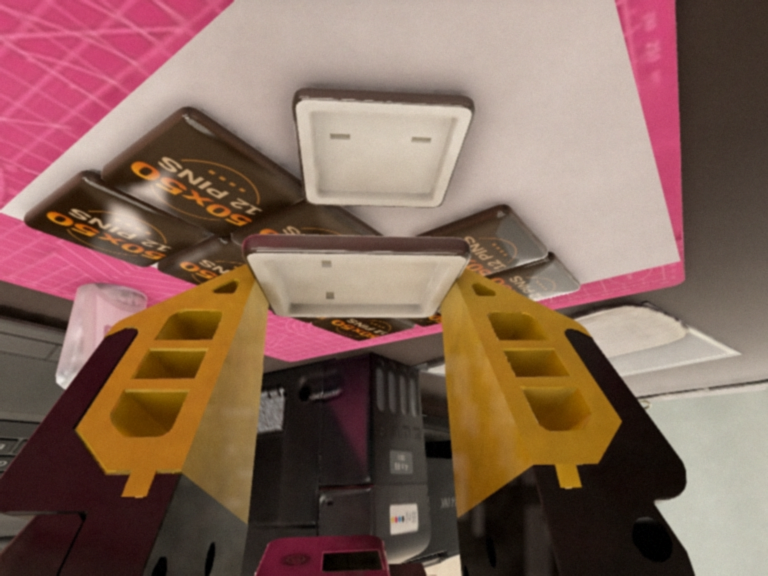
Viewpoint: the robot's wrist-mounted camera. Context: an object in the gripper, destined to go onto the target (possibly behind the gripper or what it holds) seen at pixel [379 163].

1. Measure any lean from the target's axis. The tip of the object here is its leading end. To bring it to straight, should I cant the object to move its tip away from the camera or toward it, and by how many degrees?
Tip away from the camera, 4°
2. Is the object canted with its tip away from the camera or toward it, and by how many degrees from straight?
Tip toward the camera, 4°
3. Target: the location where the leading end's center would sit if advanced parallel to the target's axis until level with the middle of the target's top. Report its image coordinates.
(356, 150)
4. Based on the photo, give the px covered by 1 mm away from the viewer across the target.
2.1
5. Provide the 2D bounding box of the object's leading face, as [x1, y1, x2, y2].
[250, 227, 463, 298]
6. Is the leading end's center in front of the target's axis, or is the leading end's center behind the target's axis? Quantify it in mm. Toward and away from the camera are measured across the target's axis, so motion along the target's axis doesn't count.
6.0 mm in front
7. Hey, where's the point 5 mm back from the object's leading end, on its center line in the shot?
(356, 287)
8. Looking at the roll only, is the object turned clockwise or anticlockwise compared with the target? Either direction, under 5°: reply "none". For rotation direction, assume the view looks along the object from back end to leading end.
none
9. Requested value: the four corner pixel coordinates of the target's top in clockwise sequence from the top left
(289, 96), (481, 105), (442, 209), (303, 205)
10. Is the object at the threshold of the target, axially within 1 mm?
No
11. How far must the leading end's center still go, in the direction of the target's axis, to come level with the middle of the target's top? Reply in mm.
40.0 mm
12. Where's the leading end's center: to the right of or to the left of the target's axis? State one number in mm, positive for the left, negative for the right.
+6.9
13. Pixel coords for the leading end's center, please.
(356, 269)
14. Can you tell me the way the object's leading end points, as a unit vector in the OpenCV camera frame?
[-0.02, -0.94, 0.34]
